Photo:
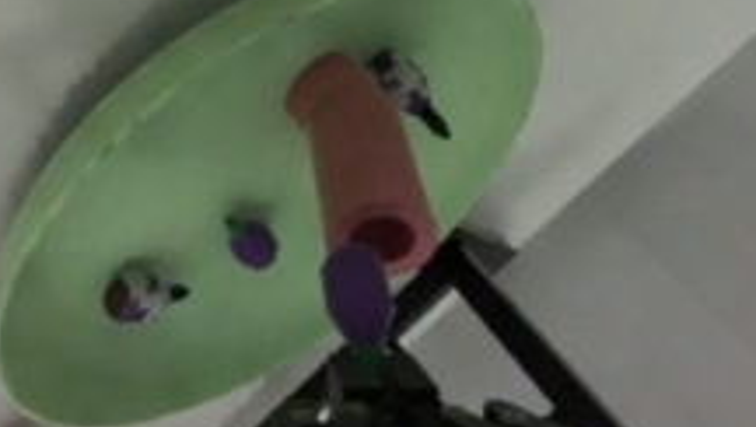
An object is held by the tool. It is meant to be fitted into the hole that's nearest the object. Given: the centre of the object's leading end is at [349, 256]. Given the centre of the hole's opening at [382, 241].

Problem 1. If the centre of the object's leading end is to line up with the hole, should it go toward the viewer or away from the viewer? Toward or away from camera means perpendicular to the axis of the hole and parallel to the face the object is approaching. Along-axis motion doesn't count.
away
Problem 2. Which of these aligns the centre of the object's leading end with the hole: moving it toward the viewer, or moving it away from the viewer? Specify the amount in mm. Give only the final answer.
away, 9 mm
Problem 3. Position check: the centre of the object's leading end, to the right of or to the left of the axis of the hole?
left
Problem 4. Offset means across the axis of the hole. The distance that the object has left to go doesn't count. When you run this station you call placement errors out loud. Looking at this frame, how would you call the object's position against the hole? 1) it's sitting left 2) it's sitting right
1
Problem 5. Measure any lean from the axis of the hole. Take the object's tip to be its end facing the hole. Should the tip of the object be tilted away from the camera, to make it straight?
Yes
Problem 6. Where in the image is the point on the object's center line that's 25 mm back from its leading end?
[369, 357]
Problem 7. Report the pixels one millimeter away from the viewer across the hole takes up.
2.8
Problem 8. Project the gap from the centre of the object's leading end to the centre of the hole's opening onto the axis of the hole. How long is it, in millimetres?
11 mm
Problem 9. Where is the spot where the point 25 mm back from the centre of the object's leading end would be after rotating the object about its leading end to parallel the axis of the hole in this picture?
[367, 349]
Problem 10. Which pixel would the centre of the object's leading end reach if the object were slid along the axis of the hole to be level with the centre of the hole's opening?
[342, 221]
